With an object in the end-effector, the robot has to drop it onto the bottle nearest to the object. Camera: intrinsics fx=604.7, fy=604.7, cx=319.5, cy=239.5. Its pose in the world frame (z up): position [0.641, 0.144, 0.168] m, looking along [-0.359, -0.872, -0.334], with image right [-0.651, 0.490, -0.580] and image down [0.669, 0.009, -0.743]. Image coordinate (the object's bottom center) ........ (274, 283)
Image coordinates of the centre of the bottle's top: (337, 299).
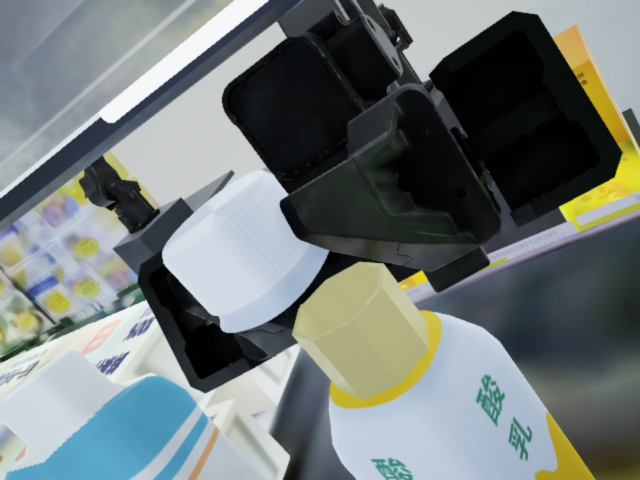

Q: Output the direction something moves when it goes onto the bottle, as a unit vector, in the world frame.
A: [0.00, 0.00, -1.00]
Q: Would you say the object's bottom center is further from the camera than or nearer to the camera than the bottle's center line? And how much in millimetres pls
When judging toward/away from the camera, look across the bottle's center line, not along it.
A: 9.3 mm further
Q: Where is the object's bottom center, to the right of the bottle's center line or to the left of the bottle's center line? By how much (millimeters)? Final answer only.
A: 10.5 mm left
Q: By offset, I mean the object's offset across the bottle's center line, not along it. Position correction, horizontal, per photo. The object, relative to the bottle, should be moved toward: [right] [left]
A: Right
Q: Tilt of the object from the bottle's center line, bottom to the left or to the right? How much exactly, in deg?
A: 0.6° right
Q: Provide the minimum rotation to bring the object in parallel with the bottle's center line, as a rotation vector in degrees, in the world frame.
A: [0, -1, 0]
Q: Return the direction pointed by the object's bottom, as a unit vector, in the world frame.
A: [-0.01, 0.00, -1.00]
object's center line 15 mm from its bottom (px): (240, 244)
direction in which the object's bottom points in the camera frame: [0.59, 0.73, 0.34]
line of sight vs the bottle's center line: 65.1°
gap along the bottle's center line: 11.7 mm
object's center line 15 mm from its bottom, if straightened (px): (240, 243)
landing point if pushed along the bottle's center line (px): (299, 313)
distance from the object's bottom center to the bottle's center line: 14.0 mm
